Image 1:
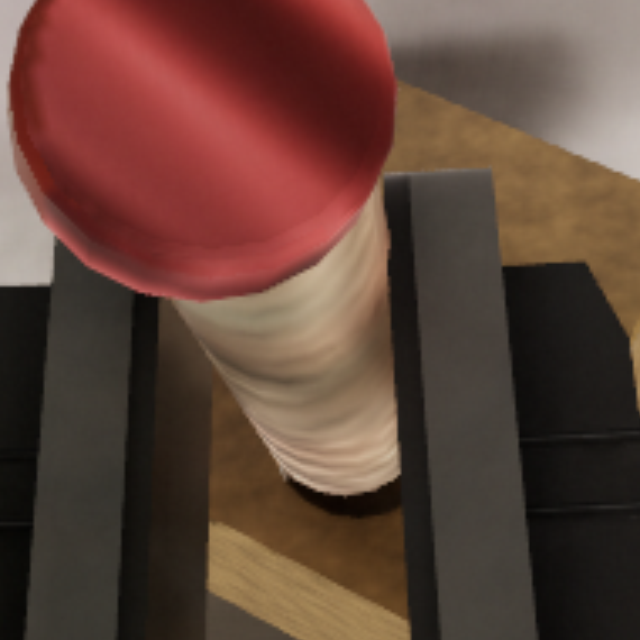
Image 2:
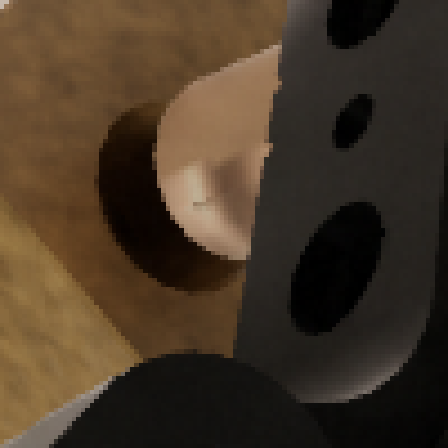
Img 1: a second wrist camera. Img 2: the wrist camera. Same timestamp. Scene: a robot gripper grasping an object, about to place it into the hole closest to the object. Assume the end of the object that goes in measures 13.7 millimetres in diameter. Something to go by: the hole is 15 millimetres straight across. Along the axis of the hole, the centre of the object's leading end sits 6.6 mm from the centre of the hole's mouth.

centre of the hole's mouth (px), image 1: (357, 427)
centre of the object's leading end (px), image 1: (344, 410)
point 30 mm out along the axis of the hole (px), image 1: (326, 295)
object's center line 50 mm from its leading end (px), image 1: (280, 256)
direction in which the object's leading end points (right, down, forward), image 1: [0.15, 0.44, 0.89]
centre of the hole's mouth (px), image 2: (183, 195)
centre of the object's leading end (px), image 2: (230, 168)
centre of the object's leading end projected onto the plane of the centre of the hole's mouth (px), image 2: (175, 199)
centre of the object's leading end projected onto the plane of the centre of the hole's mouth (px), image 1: (350, 435)
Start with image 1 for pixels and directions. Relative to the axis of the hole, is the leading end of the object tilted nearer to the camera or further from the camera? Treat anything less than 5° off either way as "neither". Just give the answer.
further
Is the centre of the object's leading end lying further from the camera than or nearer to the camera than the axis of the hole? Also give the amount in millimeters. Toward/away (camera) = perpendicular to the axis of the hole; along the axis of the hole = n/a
nearer, 0.5 mm
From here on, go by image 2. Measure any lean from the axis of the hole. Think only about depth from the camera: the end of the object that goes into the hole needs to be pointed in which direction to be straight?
Toward the camera
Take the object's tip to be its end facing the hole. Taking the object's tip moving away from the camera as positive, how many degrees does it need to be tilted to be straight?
-6°
